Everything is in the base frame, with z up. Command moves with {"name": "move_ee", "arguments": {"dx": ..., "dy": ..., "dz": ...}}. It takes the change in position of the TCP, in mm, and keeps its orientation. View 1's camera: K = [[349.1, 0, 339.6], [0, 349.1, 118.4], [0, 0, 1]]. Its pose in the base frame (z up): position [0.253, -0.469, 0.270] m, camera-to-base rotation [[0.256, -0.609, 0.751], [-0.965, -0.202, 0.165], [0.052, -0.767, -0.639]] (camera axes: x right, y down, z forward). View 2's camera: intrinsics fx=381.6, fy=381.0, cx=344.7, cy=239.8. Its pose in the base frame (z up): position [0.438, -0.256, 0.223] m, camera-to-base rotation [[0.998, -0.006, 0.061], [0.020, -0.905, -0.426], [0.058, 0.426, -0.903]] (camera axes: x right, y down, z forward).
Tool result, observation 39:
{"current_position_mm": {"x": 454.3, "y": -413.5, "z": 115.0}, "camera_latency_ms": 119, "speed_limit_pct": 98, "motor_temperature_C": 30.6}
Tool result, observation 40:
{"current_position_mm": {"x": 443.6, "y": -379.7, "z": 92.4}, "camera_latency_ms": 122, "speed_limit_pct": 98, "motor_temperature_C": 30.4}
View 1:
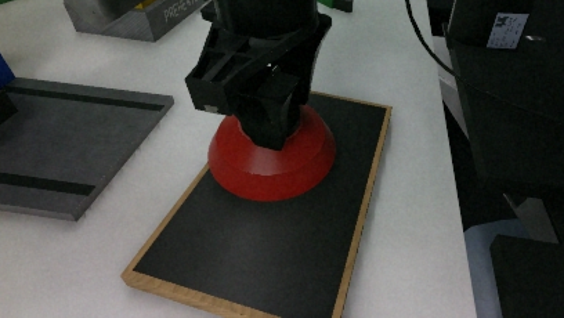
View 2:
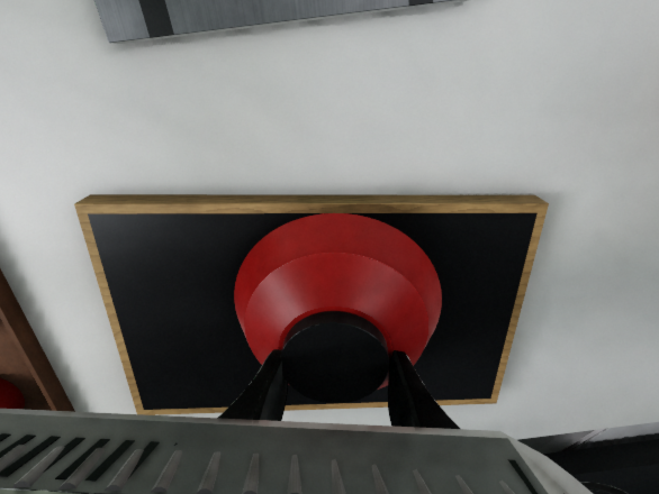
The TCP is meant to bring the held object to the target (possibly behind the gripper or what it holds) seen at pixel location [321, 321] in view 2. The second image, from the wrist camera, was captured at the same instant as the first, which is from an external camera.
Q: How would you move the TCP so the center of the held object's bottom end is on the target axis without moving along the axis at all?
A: {"name": "move_ee", "arguments": {"dx": -8.5, "dy": -18.2, "dz": 0.0}}

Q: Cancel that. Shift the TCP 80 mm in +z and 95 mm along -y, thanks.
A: {"name": "move_ee", "arguments": {"dx": 0.0, "dy": -95.0, "dz": 80.0}}

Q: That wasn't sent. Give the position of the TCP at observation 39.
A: {"x": 454.3, "y": -413.5, "z": 115.0}
